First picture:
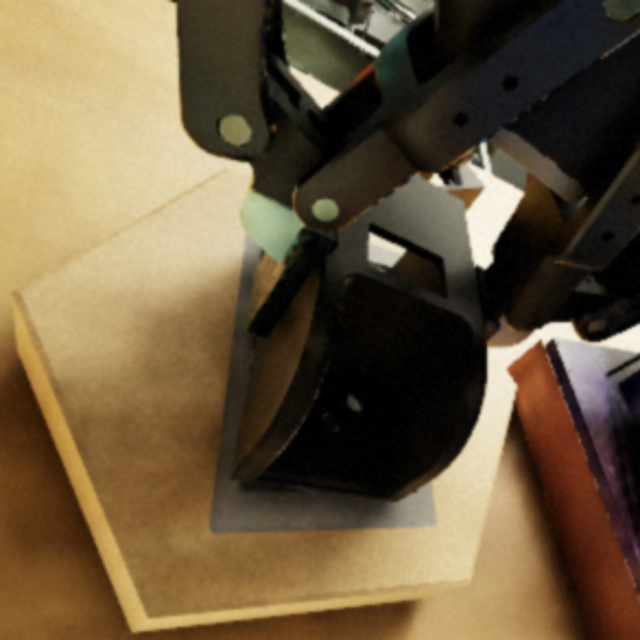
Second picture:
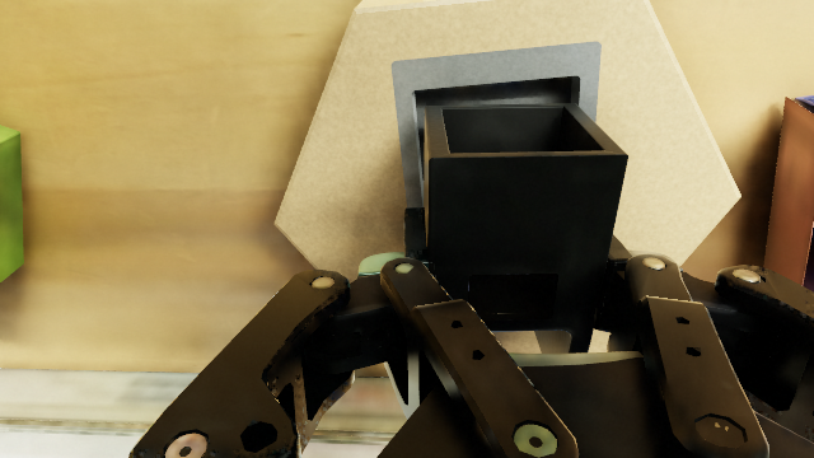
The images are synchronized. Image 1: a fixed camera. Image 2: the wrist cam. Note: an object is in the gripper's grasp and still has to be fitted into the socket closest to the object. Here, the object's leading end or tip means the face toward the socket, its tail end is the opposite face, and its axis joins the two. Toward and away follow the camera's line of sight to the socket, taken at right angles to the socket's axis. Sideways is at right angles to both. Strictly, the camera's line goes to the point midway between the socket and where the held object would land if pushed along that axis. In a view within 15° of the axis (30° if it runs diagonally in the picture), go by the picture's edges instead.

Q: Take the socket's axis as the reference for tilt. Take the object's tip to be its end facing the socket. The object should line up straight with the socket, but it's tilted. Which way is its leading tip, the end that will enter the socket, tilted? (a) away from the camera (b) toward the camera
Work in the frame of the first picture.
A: b

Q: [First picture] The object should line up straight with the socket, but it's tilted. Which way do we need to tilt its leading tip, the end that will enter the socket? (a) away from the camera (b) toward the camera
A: a

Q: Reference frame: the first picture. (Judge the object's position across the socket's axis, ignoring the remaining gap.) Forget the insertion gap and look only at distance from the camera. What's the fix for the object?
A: Move it away from the camera.

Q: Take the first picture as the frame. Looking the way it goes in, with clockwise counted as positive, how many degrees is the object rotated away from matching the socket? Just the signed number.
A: +5

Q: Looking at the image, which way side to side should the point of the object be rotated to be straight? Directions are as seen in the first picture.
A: Right

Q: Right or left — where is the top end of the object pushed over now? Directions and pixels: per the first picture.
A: It is pushed over to the right.
